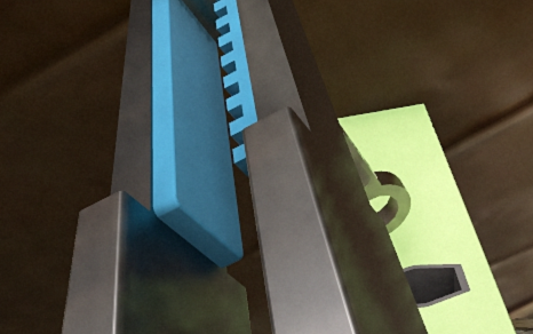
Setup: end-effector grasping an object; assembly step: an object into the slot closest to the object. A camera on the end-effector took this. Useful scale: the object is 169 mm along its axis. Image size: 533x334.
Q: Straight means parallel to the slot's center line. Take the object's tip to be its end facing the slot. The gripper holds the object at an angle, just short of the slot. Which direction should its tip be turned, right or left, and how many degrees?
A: Left, 20 degrees

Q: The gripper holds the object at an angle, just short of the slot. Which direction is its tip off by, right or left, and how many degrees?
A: Right, 20 degrees

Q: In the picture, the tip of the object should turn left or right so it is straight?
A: left

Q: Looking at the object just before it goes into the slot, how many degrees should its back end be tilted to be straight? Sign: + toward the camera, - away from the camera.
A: -6°

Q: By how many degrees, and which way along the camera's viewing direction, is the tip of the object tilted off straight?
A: 6° away from the camera

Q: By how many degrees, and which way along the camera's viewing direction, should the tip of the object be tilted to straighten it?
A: 6° toward the camera

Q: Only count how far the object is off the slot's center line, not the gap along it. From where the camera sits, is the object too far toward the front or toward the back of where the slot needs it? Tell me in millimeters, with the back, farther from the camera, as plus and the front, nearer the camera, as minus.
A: +4.6 mm

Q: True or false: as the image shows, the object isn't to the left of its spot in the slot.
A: False

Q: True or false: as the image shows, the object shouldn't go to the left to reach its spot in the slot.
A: True
